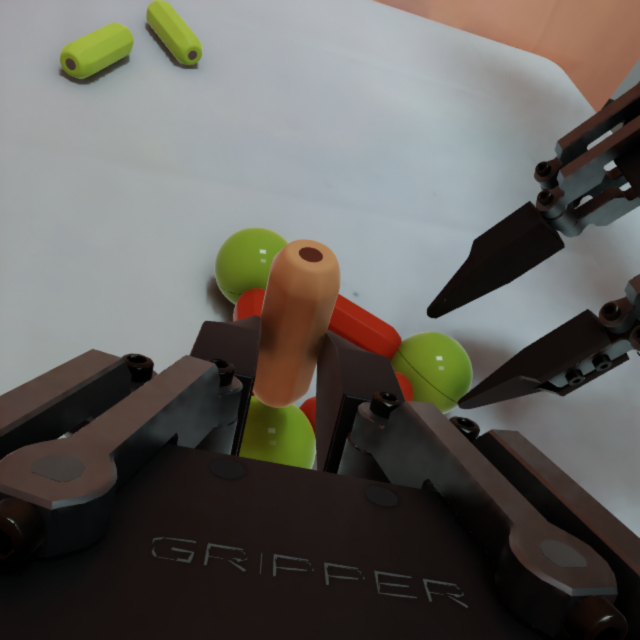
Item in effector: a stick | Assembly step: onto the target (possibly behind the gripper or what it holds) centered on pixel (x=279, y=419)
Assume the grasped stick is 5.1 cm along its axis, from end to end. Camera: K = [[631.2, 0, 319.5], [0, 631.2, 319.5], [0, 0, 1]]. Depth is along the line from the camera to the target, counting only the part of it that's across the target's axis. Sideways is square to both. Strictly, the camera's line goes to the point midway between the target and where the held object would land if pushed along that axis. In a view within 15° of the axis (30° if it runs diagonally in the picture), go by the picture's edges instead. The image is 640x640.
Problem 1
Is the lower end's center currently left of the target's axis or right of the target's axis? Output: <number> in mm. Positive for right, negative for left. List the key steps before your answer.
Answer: Lower end at [275, 391], target at [279, 419]
Gap along the axis ≈ 13.7 mm
Pushed straight on, it lands at [262, 416]
Its miss has a component of 16.9 px left
Scale that way ≈ 3.22 px/mm
Offset = 16.9 / 3.22 = 5.2 mm
=> -5.2
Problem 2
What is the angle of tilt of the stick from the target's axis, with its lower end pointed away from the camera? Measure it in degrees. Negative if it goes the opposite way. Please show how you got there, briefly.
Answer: If it were straight, the stick would be seen about 39° from end-on
It's seen about 42° from end-on
Its top leans 42 - 39 = 3° away from the camera, so its lower end points towards the camera
=> -3
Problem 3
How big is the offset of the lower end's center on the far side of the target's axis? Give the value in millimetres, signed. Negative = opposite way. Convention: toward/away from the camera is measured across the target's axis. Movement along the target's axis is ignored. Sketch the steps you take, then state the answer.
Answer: Lower end at [275, 391], target at [279, 419]
Gap along the axis ≈ 13.7 mm
Pushed straight on, it lands at [262, 416]
Its miss has a component of 6.0 px towards the camera
Scale that way ≈ 2.62 px/mm
Offset = 6.0 / 2.62 = 2.3 mm
=> -2.3
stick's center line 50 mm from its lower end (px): [310, 256]
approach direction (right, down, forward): [-0.35, 0.64, 0.69]
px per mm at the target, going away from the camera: 2.6
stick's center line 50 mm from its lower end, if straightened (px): [338, 275]
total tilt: 10°
